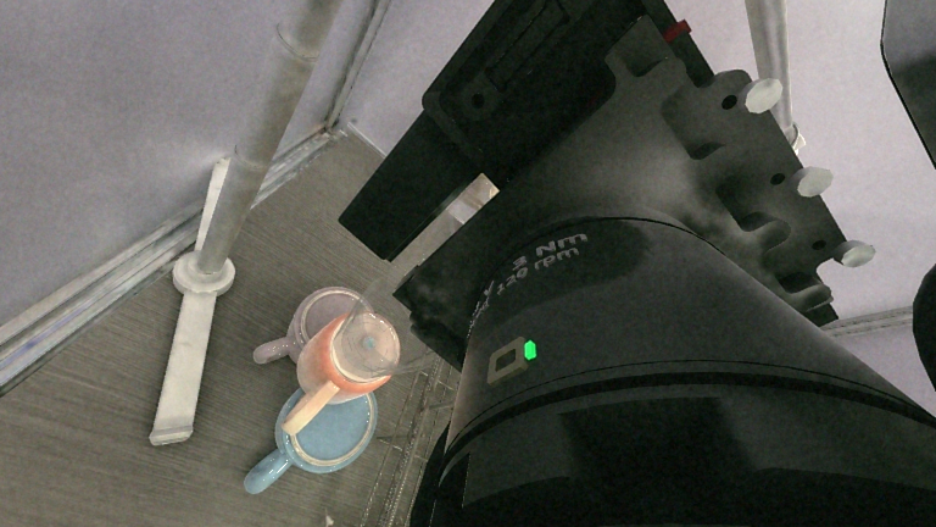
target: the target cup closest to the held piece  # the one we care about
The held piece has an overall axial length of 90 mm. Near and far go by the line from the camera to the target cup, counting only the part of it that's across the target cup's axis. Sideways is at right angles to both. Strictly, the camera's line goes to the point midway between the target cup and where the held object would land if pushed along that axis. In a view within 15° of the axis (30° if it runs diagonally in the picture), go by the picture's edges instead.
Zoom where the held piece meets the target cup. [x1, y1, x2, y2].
[320, 220, 510, 410]
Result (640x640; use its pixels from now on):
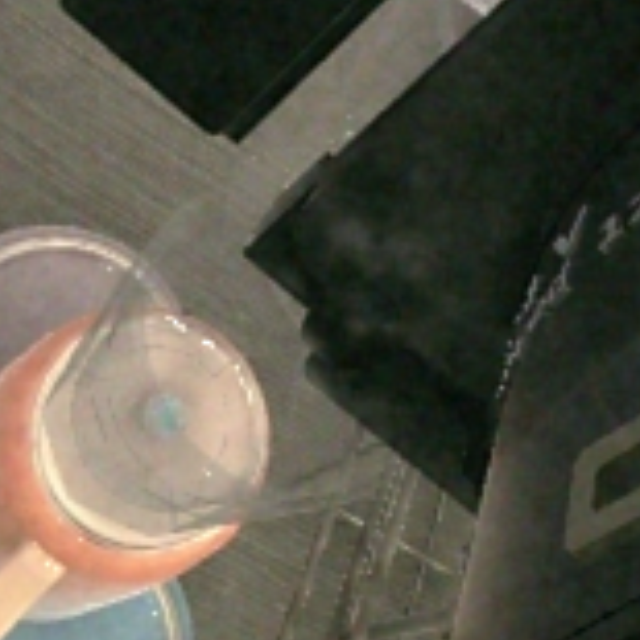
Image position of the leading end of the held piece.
[355, 258]
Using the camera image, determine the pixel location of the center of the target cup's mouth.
[301, 331]
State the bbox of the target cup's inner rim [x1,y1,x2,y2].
[146, 187, 431, 491]
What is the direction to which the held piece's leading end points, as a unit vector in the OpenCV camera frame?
[-0.62, 0.39, 0.68]
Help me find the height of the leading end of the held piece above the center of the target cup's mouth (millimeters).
32.1 mm
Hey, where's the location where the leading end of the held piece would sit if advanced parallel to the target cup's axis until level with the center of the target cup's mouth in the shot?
[285, 304]
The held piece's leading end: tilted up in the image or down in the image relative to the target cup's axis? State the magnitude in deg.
Up, 1.3°
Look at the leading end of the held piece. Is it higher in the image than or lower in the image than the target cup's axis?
Higher
